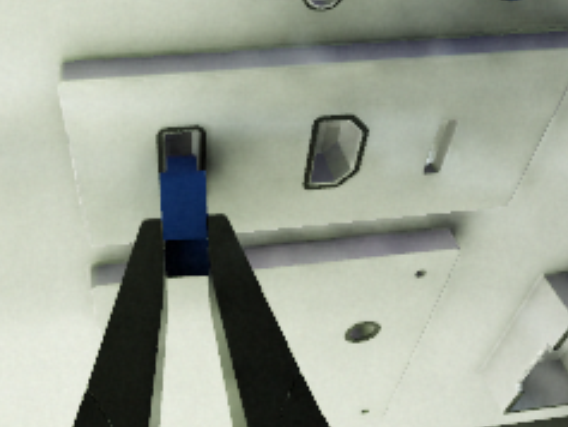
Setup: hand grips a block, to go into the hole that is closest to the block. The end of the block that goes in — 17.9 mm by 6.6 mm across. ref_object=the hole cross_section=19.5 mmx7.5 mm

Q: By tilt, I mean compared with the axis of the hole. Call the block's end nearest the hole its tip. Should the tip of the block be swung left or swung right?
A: It should be swung left.
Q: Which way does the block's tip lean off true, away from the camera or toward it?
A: Away
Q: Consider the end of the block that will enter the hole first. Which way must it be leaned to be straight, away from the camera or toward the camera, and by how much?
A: Toward the camera, 10°
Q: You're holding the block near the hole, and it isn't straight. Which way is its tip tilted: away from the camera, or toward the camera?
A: away
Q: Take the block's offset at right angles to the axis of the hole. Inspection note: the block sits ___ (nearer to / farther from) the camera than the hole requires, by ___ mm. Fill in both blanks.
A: Farther from, 3.5 mm
